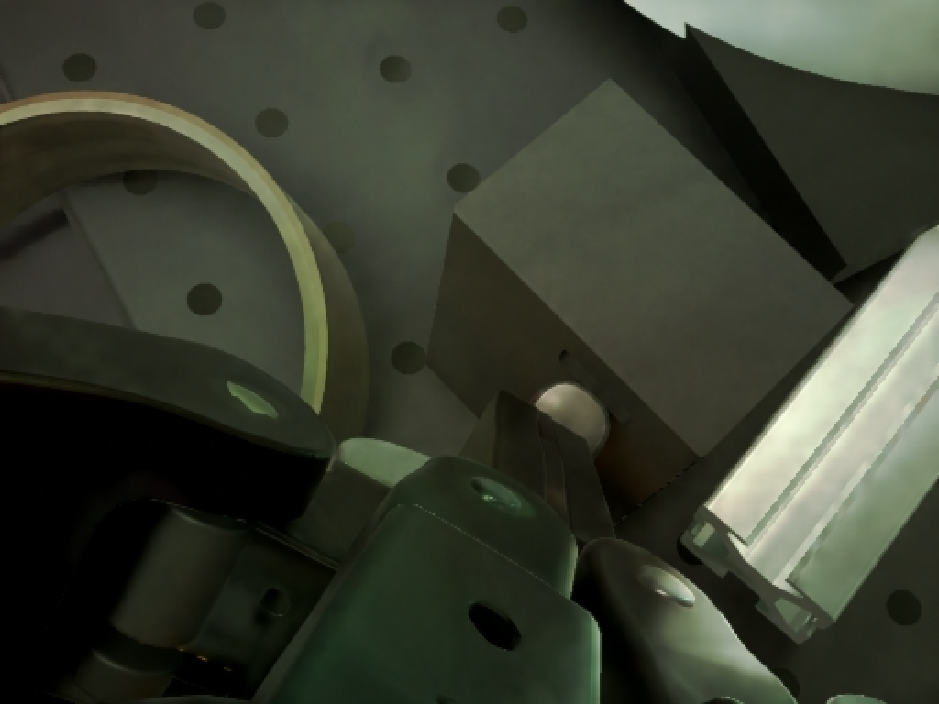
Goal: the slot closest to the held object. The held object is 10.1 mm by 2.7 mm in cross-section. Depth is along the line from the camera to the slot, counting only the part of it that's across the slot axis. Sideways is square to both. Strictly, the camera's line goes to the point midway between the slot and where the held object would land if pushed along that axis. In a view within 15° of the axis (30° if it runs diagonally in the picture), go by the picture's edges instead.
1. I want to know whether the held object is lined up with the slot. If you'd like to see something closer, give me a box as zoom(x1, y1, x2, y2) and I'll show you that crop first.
zoom(510, 300, 700, 490)
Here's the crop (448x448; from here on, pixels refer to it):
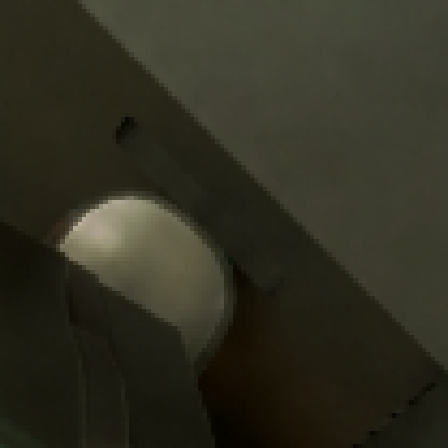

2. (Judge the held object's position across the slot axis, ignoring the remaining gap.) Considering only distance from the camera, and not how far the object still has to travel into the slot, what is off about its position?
It is too close to the camera

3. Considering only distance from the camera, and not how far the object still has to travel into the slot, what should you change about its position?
Move it farther from the camera
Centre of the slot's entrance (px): [199, 206]
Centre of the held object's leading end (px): [185, 220]
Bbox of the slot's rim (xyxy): [112, 112, 289, 298]
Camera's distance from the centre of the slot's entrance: 13.5 cm
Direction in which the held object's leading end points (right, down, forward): [0.59, -0.75, 0.30]
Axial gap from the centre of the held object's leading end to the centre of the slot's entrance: 2 mm
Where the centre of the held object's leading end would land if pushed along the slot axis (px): [207, 199]
